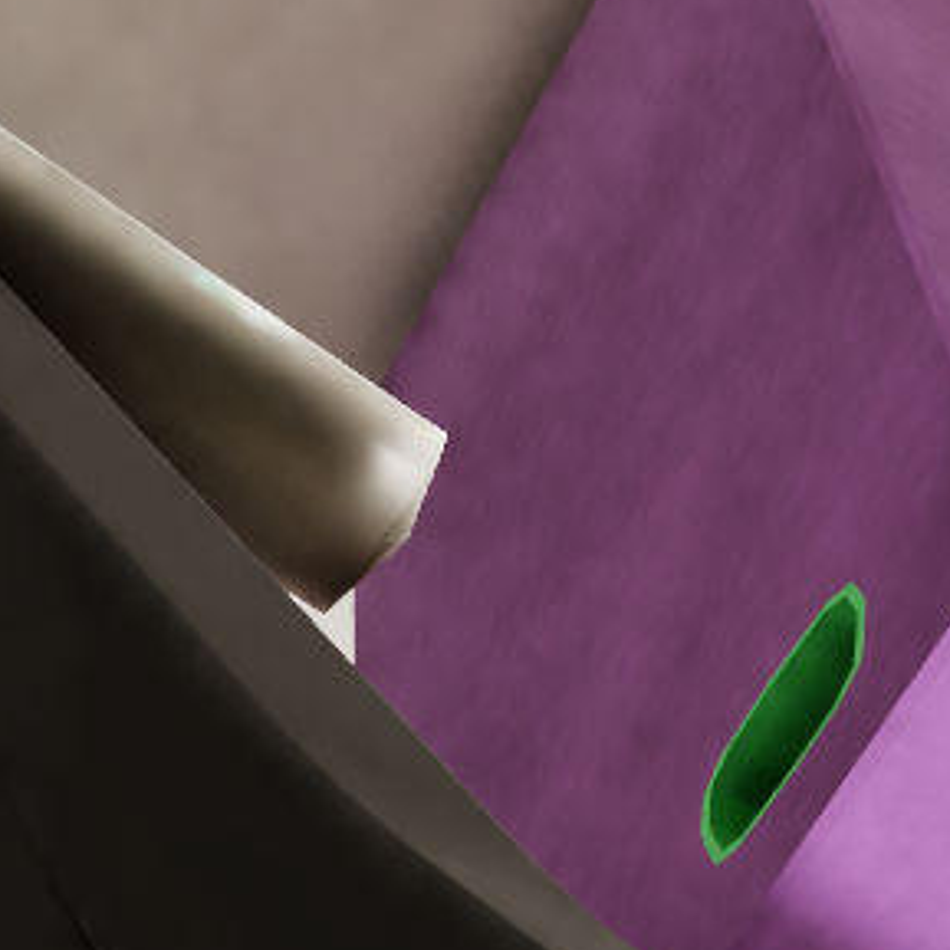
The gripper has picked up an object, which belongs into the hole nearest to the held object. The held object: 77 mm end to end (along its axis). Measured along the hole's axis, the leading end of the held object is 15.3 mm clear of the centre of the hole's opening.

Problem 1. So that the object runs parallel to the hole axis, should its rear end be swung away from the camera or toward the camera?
Toward
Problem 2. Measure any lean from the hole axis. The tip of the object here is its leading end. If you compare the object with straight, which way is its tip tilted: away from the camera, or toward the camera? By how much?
Toward the camera, 8 degrees
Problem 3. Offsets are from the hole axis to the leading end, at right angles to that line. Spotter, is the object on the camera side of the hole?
Yes
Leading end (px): (407, 538)
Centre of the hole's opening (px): (782, 723)
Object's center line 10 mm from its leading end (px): (154, 378)
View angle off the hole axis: 68°
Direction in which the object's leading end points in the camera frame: [0.84, 0.53, 0.10]
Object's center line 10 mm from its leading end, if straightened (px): (134, 422)
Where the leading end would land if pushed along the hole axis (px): (799, 704)
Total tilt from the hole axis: 12°
